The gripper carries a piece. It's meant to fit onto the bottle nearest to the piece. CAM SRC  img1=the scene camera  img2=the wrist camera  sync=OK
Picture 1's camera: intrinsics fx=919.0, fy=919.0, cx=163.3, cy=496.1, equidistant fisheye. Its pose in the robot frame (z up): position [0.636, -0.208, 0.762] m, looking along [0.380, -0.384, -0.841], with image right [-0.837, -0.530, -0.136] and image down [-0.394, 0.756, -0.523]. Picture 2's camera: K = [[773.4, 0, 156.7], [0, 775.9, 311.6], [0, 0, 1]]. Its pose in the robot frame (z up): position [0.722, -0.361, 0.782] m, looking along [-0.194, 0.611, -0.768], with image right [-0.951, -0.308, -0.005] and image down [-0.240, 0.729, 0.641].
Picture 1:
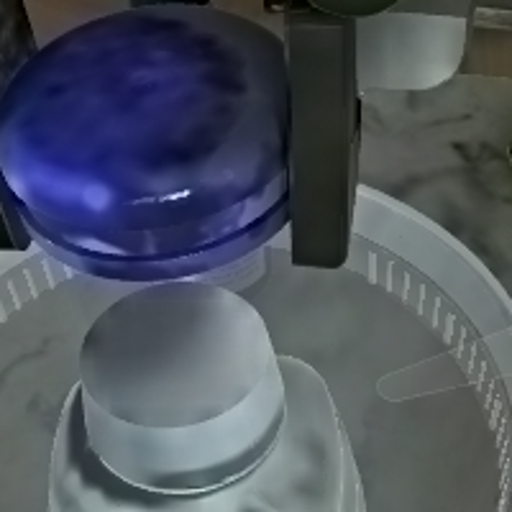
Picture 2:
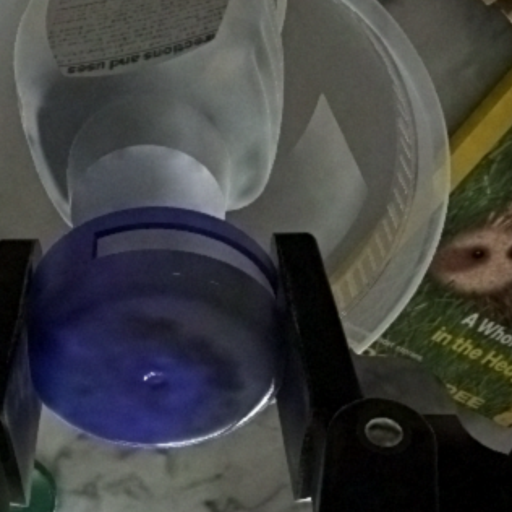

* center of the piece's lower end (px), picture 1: [163, 168]
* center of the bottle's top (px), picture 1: [173, 349]
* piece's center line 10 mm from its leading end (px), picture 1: [150, 113]
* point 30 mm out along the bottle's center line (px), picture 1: [144, 205]
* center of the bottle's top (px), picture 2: [147, 214]
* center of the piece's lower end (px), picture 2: [156, 305]
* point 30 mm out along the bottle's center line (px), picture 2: [144, 313]
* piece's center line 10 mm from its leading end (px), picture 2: [156, 351]
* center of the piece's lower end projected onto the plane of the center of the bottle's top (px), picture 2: [157, 196]
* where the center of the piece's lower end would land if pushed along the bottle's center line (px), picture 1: [191, 330]

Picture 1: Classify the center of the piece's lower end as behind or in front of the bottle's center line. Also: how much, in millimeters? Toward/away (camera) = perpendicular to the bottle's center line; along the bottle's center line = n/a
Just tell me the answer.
3 mm behind

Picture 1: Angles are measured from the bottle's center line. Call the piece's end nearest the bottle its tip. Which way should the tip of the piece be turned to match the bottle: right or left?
Left

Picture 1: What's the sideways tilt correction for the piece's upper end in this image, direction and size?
Right, 2°

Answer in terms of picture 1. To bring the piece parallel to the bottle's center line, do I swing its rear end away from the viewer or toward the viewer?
away

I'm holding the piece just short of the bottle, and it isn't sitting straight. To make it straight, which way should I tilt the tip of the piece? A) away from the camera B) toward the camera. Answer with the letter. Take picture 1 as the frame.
B

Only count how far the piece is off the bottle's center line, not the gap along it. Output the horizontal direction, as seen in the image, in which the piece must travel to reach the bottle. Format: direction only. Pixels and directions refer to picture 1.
left

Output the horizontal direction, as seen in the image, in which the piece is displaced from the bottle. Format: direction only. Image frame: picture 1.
right

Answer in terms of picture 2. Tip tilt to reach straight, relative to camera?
6° away from the camera.

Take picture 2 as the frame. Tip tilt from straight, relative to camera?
6° toward the camera.
